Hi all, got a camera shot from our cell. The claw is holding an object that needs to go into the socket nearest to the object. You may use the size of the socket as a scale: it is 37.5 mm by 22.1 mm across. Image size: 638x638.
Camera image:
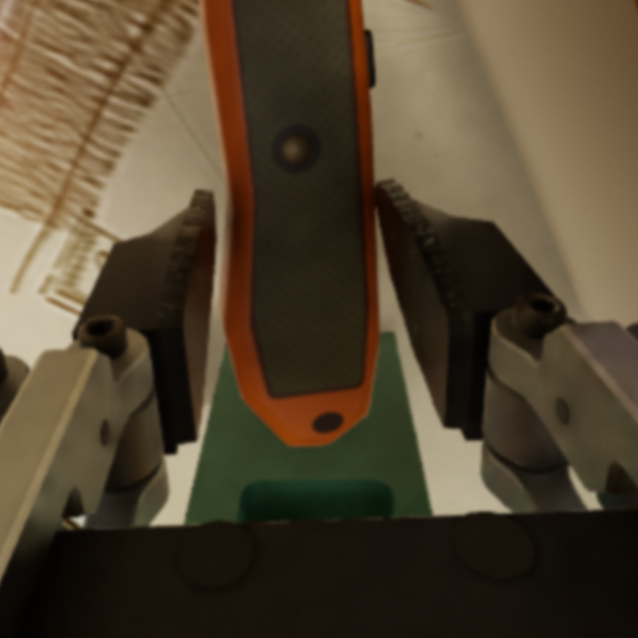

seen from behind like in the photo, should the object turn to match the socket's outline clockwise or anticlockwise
clockwise
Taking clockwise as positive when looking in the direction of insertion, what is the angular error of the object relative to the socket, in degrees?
-15°
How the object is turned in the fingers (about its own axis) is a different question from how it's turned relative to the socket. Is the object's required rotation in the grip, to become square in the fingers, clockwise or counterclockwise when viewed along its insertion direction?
Clockwise
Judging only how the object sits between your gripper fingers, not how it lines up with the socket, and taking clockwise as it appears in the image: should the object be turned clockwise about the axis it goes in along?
Yes
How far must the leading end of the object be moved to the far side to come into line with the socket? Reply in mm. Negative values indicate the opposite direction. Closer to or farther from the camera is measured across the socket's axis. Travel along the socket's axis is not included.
-5.8
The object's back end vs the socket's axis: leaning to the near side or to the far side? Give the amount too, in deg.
2 degrees to the far side
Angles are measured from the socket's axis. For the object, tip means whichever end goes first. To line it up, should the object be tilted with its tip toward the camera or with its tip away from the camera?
Tilt it 2° with its tip away from the camera.
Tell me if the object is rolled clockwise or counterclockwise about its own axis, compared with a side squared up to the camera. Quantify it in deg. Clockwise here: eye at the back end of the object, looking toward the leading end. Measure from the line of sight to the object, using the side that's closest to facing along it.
11 degrees counterclockwise
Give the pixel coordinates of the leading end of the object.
[310, 430]
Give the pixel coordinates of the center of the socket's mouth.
[316, 515]
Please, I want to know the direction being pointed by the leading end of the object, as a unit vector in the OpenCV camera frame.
[0.10, 0.95, 0.29]
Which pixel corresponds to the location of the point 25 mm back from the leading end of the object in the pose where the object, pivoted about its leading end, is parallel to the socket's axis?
[303, 338]
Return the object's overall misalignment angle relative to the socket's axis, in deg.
2
